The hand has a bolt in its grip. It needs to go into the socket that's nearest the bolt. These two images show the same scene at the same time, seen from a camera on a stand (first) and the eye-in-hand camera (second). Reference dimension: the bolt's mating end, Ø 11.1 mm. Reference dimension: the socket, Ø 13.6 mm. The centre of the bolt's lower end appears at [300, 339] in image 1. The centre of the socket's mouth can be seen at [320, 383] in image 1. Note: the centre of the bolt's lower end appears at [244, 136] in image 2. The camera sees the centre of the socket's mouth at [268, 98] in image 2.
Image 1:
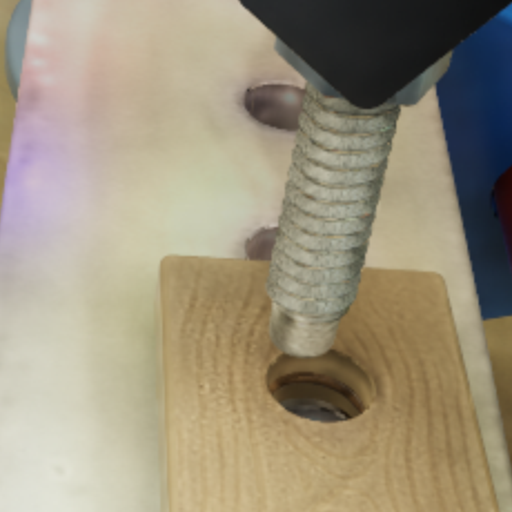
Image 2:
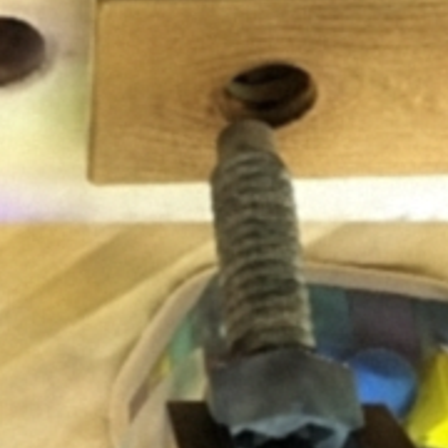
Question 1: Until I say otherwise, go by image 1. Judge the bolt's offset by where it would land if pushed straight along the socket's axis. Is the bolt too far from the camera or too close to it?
Too far from the camera, by 2.6 mm.
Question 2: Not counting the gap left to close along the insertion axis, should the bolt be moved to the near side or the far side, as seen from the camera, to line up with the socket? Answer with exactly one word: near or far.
near
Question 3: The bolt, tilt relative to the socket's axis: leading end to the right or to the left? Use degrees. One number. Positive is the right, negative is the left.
-1
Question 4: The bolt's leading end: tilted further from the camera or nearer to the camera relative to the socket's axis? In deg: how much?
1° nearer
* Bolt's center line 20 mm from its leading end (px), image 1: [327, 212]
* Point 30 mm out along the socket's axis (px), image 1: [361, 195]
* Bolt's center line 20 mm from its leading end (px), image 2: [258, 249]
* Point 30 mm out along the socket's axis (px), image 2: [293, 271]
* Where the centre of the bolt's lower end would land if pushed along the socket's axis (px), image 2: [241, 113]
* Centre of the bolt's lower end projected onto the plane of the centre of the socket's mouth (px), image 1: [295, 364]
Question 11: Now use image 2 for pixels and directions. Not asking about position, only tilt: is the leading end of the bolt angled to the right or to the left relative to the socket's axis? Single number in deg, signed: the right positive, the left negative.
+1
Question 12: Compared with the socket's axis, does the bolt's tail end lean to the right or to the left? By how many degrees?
1° left
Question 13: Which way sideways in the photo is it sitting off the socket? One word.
left
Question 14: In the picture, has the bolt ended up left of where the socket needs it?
Yes
